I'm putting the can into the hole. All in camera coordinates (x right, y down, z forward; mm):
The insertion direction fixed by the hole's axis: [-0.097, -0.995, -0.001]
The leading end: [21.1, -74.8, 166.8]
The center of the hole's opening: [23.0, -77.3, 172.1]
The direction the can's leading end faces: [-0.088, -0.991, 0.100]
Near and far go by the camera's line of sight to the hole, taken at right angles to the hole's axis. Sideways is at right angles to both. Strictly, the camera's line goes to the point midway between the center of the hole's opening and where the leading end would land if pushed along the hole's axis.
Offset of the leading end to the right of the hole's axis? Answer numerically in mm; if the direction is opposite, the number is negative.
-1.2
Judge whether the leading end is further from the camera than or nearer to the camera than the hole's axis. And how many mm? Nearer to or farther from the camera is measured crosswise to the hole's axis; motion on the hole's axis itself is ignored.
Nearer, 5.6 mm
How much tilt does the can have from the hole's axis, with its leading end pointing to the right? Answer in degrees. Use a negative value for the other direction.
0
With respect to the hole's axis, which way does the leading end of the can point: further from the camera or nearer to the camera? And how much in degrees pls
Further, 6 degrees
